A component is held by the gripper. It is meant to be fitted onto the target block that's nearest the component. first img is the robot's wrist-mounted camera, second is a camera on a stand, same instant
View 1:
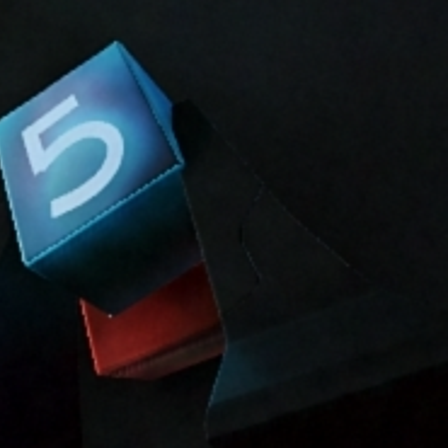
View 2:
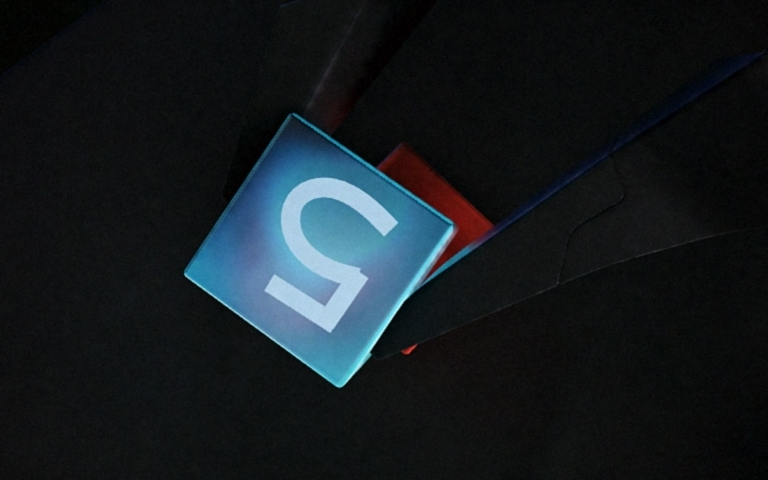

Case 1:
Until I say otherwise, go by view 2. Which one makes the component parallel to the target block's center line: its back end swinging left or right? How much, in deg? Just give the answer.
right, 5°
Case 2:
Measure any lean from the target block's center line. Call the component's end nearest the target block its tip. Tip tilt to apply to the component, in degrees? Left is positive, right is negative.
+5°
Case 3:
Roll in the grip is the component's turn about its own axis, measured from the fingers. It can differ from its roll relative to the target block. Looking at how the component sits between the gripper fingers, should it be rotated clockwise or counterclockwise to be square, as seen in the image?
Clockwise
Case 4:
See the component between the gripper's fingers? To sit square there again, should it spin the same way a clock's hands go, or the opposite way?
It should spin the same way as a clock's hands, by 11°.
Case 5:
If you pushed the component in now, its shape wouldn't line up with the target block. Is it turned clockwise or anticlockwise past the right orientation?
It's turned anticlockwise past it.
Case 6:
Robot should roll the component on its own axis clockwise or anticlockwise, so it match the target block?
clockwise
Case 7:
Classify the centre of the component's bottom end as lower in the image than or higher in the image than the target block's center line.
lower
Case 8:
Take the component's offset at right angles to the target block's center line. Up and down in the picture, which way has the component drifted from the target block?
Down
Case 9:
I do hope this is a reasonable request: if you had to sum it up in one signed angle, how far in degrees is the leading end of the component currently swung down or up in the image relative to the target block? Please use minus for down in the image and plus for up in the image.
+8°
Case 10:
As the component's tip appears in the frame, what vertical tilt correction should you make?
Tip tilted down
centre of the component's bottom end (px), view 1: x=149, y=208
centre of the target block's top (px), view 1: x=142, y=266
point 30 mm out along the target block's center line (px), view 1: x=77, y=235
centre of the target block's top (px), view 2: x=404, y=245
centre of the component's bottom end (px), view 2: x=348, y=247
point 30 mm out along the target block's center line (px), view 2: x=403, y=218
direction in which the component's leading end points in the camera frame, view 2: [0.12, 0.00, 0.99]
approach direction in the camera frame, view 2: [0.03, 0.15, 0.99]
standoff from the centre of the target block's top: 5 mm
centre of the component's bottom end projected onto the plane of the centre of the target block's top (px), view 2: x=350, y=251
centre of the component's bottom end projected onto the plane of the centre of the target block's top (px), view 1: x=158, y=214
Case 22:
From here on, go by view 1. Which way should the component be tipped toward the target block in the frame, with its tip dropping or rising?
rising
